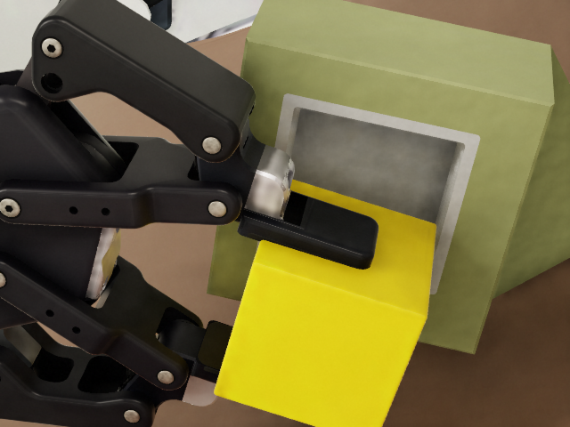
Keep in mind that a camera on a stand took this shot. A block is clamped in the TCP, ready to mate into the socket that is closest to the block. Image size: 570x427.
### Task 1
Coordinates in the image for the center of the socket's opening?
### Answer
(363,197)

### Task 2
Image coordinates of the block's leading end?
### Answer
(337,262)

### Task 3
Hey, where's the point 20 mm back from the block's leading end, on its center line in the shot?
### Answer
(329,299)

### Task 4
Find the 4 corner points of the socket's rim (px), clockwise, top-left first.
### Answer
(294,106), (466,143), (427,283), (268,247)

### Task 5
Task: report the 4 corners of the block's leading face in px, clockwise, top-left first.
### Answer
(282,174), (437,223), (389,345), (244,299)

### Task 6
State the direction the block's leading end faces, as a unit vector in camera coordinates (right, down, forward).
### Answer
[0.16, -0.50, 0.85]

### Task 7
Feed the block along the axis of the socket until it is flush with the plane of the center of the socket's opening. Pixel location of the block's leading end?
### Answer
(338,259)

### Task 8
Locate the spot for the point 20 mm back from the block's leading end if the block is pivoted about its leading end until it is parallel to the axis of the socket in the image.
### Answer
(329,300)

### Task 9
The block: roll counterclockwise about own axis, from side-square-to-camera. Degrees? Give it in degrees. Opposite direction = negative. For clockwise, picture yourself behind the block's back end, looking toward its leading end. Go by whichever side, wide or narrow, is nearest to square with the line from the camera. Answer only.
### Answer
-5

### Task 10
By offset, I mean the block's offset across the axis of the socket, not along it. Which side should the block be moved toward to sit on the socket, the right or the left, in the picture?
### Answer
right

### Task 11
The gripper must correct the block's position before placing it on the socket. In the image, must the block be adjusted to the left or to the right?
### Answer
To the right

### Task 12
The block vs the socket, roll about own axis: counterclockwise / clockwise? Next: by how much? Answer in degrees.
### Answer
6° clockwise

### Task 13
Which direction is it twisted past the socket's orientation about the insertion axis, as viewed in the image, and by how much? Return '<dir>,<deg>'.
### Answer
clockwise,6

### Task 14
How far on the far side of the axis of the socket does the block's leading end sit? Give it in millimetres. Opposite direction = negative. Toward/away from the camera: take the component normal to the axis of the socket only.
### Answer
23.8

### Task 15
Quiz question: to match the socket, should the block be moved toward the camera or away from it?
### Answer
Toward it

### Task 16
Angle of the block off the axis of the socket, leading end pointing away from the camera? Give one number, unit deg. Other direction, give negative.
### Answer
1

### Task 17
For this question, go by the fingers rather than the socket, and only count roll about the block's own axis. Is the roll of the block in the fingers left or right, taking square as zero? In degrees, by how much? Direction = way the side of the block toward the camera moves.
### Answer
1° left
